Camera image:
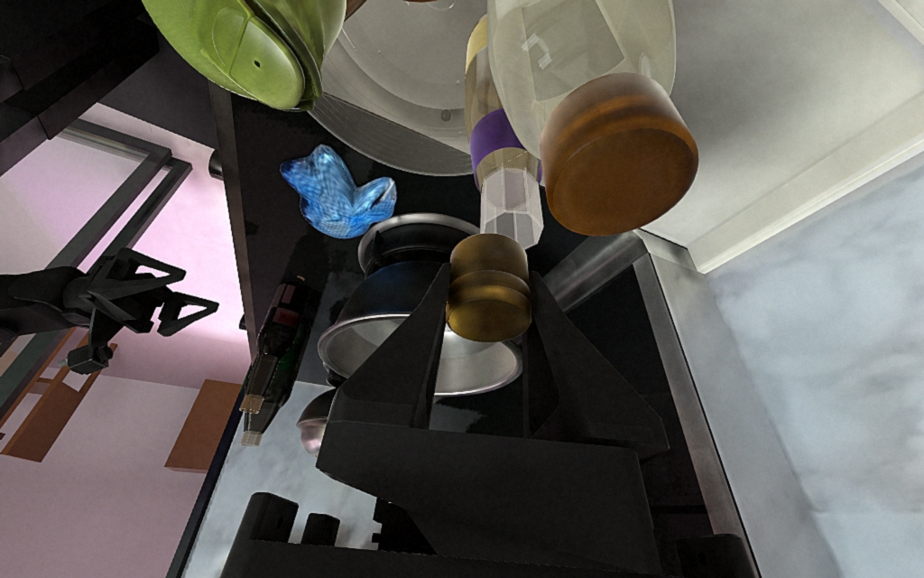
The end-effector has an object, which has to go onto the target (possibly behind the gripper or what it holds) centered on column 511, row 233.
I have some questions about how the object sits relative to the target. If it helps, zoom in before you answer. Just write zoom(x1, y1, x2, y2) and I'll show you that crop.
zoom(370, 160, 580, 370)
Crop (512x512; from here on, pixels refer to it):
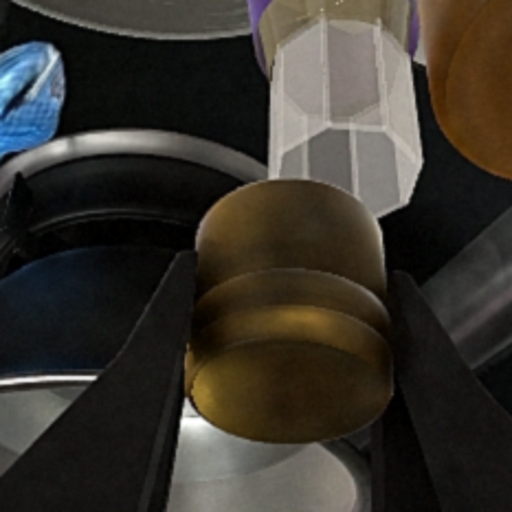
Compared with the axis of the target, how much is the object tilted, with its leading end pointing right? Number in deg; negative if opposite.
0
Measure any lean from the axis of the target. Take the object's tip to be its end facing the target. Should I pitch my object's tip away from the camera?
No.
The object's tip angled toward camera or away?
away
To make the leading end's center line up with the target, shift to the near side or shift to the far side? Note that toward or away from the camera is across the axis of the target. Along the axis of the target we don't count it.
near side
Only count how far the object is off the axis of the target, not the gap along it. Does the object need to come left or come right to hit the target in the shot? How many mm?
Right, 11 mm
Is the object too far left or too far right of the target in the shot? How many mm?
Left, 11 mm
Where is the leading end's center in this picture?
(288, 243)
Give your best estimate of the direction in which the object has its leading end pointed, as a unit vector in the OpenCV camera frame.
[0.05, -0.79, 0.61]
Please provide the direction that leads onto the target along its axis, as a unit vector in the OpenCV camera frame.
[0.04, -0.82, 0.56]
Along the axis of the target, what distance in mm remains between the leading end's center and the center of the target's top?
10 mm
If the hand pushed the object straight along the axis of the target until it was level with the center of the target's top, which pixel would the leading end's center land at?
(288, 202)
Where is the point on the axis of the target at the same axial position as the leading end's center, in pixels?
(346, 220)
